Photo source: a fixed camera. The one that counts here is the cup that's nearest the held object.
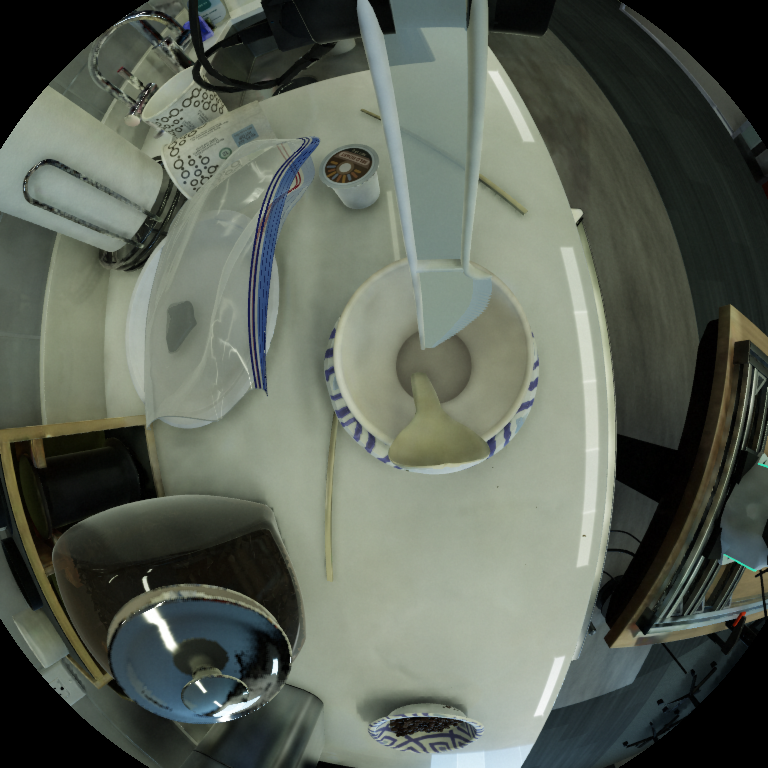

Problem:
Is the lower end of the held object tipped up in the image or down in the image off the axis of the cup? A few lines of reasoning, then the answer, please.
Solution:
Lower end at (428, 347)
50 mm back along its center line: (425, 299)
If it were straight, that would be at (426, 325)
The difference has a component of 26.2 px up in the image
At about 3.84 px/mm, that's 26.2 / 3.84 = 6.8 mm
Its tail end leans asin(6.8 / 50) = 8° that way, so its lower end points down in the image
=> Down

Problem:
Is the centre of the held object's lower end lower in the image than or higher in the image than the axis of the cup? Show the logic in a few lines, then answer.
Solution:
Lower end at (428, 347), cup at (433, 350)
Gap along the axis ≈ 3.2 mm
Pushed straight in, it lands at (429, 348)
Its miss has a component of 2.2 px up in the image
Scale that way ≈ 2.37 px/mm
Offset = 2.2 / 2.37 = 0.9 mm
=> Higher

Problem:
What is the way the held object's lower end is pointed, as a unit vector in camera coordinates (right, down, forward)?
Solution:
[0.16, 0.13, 0.98]

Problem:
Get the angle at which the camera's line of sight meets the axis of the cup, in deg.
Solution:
6
